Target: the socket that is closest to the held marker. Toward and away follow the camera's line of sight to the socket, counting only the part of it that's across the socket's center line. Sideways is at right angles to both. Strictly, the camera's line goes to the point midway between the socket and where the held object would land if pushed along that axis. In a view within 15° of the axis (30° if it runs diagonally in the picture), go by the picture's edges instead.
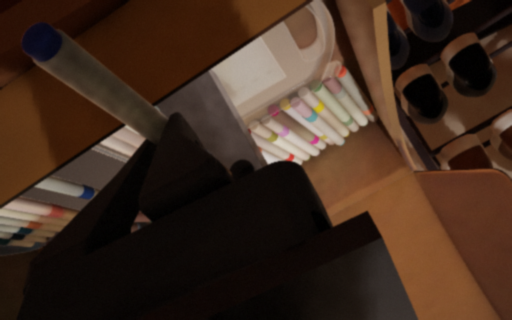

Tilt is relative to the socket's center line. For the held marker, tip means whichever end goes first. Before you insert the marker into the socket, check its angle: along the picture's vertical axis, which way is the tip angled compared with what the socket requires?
Down

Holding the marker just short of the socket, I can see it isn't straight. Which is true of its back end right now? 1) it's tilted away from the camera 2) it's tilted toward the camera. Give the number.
2

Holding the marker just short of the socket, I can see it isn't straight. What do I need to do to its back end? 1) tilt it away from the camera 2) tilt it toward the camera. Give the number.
1

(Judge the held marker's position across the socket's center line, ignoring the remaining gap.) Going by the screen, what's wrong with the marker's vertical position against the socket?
It's low

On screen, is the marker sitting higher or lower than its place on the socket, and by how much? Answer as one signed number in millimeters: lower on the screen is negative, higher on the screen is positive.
-6.9 mm
